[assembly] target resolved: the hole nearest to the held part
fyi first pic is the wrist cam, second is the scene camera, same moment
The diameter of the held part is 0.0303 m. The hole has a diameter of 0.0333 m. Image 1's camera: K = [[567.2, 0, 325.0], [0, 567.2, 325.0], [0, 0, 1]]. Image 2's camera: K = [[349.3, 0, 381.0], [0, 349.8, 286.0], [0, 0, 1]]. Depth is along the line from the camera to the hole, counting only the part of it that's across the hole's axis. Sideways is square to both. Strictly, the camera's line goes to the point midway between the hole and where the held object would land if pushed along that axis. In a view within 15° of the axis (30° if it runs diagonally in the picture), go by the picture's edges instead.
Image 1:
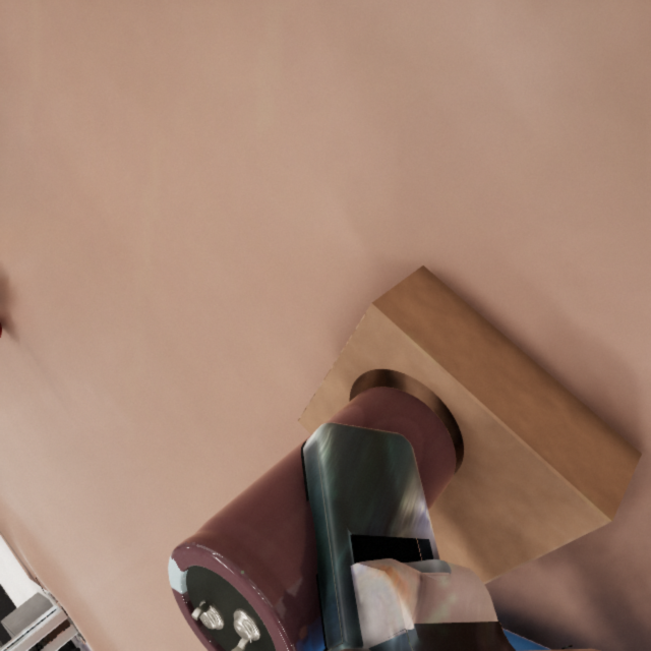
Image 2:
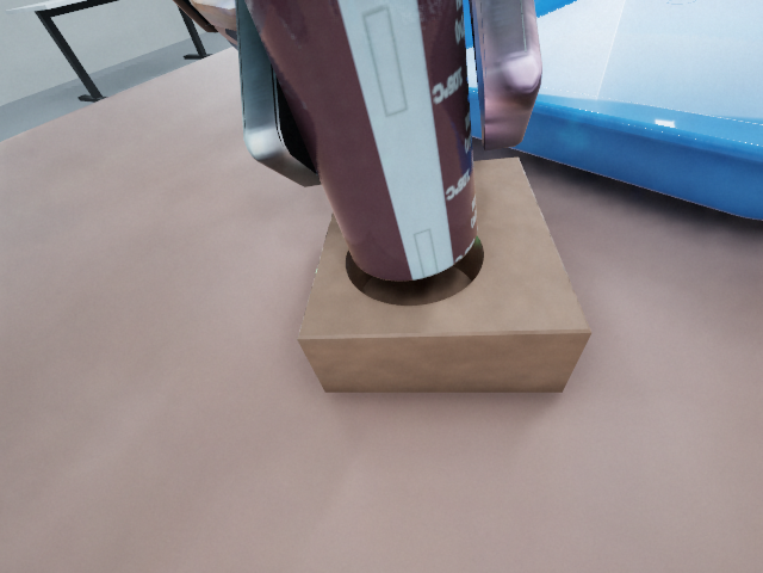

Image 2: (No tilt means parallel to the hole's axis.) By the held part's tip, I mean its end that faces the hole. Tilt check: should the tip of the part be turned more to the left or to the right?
left
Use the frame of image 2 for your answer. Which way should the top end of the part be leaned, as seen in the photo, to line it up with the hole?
Right
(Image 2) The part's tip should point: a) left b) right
a
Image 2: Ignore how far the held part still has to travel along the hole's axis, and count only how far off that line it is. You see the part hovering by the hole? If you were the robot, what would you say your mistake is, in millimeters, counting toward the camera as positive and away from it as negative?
-2 mm
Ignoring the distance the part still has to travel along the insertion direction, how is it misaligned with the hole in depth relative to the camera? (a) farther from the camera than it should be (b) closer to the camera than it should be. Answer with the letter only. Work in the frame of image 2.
a
